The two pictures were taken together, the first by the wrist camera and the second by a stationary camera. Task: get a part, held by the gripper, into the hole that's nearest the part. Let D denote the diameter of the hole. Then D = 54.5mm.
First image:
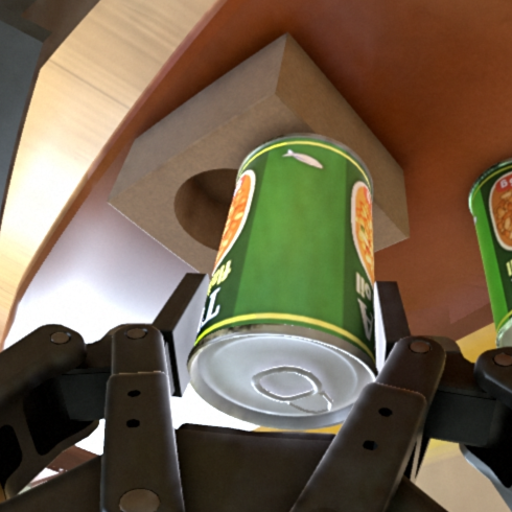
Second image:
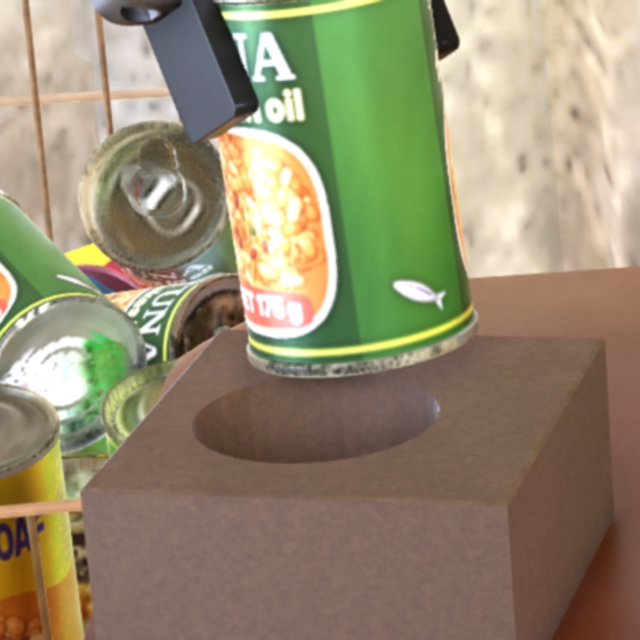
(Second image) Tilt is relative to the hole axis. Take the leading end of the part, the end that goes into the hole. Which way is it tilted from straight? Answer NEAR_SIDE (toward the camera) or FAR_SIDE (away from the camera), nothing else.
NEAR_SIDE
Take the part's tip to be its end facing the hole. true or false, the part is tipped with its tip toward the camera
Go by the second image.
true
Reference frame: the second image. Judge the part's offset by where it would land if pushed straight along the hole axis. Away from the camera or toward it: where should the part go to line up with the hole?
Toward it
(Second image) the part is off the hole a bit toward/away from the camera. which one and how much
away, 34.8 mm
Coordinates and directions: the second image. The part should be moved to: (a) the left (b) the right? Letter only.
a
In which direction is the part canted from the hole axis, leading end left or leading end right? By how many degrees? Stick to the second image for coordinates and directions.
right, 4°
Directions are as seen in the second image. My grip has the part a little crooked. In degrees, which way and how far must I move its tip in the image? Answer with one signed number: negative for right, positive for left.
4°
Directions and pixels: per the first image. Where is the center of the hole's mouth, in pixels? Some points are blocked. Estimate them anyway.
(235, 215)
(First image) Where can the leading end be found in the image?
(304, 190)
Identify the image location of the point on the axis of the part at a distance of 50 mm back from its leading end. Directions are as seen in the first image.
(293, 286)
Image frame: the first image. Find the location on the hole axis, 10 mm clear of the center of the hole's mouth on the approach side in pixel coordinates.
(231, 233)
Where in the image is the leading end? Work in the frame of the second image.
(363, 342)
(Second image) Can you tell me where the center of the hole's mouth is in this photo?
(315, 416)
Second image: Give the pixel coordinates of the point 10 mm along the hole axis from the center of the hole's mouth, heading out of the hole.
(311, 374)
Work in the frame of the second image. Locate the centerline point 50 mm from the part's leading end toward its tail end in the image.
(332, 130)
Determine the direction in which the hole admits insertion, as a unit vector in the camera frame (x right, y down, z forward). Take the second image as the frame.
[0.06, 0.93, 0.35]
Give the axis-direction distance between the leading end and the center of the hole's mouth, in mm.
4.0 mm
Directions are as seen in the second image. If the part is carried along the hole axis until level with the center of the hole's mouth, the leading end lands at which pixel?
(365, 358)
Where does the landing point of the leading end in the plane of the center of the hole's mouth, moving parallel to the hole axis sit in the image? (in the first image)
(305, 183)
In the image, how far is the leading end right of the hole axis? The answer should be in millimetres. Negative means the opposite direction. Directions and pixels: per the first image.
26.4
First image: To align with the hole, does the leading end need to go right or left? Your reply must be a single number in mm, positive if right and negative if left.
-26.4
